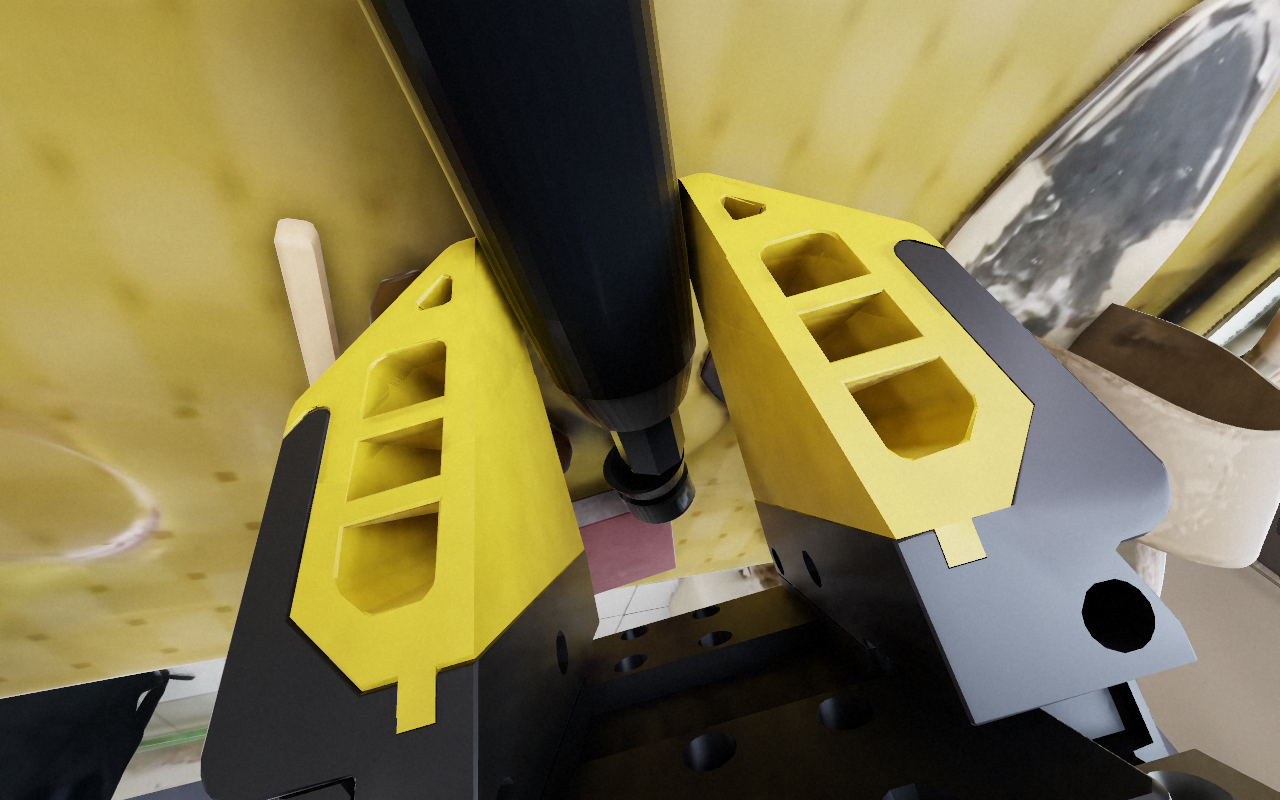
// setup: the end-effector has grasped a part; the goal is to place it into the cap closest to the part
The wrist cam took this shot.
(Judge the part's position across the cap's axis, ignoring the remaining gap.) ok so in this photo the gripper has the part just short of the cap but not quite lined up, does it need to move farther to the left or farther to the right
farther to the left
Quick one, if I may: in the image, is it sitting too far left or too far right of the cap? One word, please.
right
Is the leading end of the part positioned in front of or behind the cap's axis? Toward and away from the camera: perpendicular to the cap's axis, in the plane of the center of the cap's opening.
In front
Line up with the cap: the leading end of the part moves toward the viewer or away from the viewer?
Away
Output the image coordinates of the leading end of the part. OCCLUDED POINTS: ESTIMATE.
(652, 448)
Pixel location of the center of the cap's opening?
(643, 459)
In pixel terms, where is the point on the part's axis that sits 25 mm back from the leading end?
(634, 387)
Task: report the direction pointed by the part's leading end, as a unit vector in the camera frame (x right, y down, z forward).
[0.20, 0.67, 0.72]
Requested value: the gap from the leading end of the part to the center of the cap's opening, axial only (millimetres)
10.1
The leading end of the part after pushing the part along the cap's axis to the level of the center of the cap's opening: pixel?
(661, 467)
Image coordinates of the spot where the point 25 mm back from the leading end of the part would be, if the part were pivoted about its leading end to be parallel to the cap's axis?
(627, 390)
